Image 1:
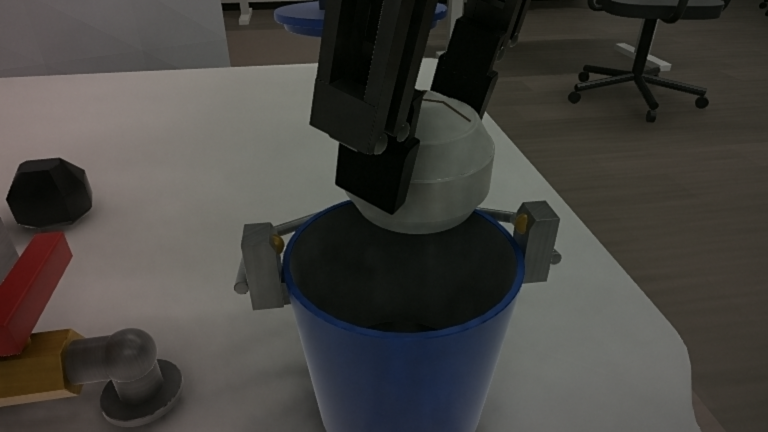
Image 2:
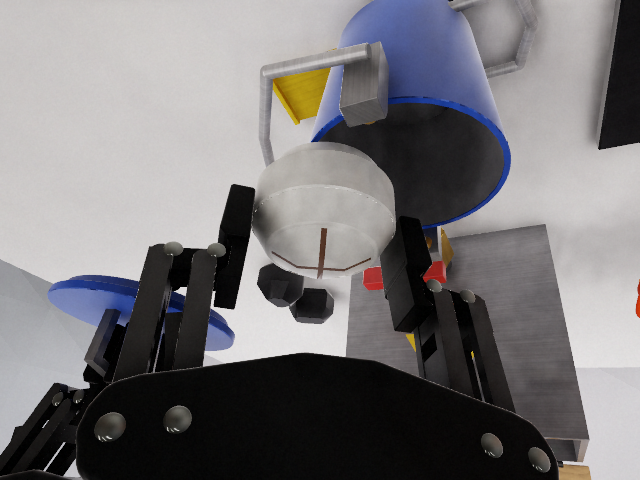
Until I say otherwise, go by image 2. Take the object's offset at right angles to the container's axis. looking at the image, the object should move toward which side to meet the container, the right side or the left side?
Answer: the right side

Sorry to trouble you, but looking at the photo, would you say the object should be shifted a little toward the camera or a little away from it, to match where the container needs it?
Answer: toward

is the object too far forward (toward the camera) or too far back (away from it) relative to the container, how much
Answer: too far back, 1 mm

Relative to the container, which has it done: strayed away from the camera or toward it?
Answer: away

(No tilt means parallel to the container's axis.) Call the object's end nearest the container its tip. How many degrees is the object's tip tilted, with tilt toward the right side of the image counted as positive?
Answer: -3.2°

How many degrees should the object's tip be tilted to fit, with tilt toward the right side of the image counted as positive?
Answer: 3.2°

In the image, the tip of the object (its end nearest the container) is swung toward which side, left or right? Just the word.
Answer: left
